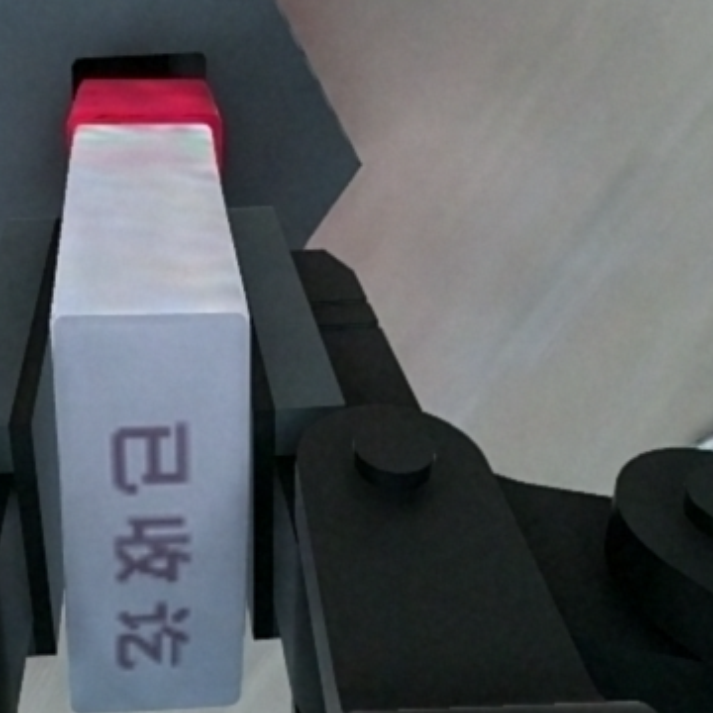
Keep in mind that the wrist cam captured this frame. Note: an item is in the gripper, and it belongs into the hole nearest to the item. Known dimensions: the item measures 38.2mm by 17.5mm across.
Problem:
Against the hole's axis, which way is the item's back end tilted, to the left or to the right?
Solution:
left
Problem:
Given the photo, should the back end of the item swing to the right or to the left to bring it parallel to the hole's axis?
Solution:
right
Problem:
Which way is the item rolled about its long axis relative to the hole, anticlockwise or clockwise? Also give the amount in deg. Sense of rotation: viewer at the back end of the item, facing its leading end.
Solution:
1° clockwise
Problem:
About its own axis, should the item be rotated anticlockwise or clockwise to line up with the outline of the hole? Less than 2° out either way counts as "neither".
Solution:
neither
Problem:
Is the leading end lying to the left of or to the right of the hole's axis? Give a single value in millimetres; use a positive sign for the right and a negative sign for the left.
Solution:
-0.6
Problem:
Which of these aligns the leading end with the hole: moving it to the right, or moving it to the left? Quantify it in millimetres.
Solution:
0.6 mm right
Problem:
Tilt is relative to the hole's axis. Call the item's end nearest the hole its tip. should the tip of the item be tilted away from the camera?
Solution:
no
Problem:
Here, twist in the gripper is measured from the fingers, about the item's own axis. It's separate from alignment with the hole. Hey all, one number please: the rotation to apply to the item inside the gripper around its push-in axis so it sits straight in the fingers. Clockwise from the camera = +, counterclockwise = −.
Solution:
-2°
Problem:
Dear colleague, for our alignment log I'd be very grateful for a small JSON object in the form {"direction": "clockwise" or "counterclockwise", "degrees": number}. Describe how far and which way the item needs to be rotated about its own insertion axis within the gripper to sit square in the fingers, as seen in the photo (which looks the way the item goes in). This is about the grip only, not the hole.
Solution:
{"direction": "counterclockwise", "degrees": 2}
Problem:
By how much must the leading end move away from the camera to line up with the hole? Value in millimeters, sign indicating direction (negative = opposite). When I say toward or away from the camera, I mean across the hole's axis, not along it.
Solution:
-1.9
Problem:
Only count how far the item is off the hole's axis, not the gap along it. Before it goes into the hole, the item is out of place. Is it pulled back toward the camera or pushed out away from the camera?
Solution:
Pushed out
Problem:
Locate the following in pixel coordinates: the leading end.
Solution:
(144, 211)
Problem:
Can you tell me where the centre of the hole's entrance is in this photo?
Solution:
(140, 182)
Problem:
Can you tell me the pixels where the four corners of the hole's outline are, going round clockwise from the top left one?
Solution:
(70, 57), (207, 51), (199, 288), (79, 300)
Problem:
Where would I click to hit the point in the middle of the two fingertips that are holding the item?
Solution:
(145, 323)
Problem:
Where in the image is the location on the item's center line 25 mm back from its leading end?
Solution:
(146, 286)
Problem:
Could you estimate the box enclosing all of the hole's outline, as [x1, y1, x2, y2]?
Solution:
[70, 51, 207, 300]
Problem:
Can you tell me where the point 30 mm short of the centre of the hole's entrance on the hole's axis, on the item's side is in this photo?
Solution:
(177, 305)
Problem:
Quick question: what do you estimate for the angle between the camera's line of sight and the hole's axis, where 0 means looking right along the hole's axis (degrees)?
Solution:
29
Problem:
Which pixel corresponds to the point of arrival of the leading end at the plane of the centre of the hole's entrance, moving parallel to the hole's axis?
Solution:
(139, 194)
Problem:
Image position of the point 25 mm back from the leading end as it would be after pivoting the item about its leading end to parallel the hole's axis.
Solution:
(176, 319)
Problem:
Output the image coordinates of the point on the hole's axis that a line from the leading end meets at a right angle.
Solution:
(145, 199)
